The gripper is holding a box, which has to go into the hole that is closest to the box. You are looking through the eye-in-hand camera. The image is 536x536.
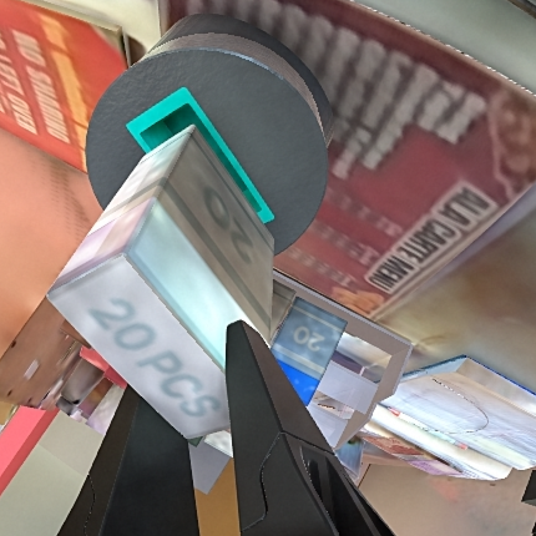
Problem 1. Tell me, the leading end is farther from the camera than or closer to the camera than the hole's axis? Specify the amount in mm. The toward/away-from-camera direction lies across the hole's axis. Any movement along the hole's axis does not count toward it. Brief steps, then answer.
Leading end at (210, 198), hole at (202, 172)
Gap along the axis ≈ 24.4 mm
Pushed straight in, it lands at (218, 170)
Its miss has a component of 6.7 px closer to the camera
Scale that way ≈ 2.1 px/mm
Offset = 6.7 / 2.1 = 3.2 mm
Answer: 3.2 mm closer
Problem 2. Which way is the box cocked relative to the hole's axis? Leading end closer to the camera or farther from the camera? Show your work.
If it were straight, the box would be seen about 30° from end-on
It's seen about 27° from end-on
Its rear end leans 30 - 27 = 3° closer to the camera, so its leading end points farther from the camera
Answer: farther
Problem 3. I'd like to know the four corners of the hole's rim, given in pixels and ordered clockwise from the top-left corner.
(138, 133), (188, 102), (262, 210), (213, 233)
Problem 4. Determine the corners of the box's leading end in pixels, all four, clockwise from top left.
(142, 156), (193, 122), (274, 239), (224, 265)
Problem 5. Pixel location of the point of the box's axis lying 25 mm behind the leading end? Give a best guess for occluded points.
(200, 231)
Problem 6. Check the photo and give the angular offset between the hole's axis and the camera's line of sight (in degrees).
28
